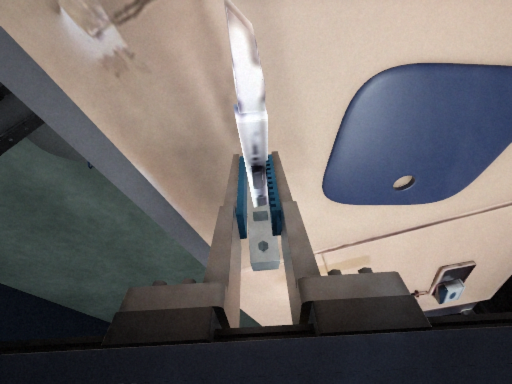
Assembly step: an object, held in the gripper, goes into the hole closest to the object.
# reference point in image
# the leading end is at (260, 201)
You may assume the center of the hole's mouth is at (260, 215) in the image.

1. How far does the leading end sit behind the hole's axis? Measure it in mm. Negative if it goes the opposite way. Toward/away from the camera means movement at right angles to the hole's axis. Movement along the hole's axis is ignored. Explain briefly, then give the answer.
Leading end at (260, 201), hole at (260, 215)
Gap along the axis ≈ 31.2 mm
Pushed straight in, it lands at (261, 215)
Its miss has a component of 0.7 px away from the viewer
Scale that way ≈ 0.88 px/mm
Offset = 0.7 / 0.88 = 0.8 mm
=> 0.8
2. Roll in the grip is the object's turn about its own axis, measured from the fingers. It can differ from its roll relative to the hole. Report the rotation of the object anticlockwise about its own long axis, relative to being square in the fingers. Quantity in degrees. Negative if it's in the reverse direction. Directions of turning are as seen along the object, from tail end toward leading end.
7
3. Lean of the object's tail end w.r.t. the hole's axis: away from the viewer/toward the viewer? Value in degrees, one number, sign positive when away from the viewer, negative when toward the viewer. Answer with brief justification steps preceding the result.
If it were straight, the object would be seen about 27° from end-on
It's seen about 17° from end-on
Its tail end leans 27 - 17 = 10° toward the viewer, so its leading end points away from the viewer
=> -10
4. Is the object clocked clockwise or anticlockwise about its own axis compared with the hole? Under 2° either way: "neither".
Anticlockwise
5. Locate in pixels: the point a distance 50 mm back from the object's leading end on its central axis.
(258, 181)
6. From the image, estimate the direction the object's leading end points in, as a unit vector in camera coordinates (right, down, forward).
[0.04, 0.34, 0.94]
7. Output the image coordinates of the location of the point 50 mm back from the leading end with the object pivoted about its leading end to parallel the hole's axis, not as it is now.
(257, 171)
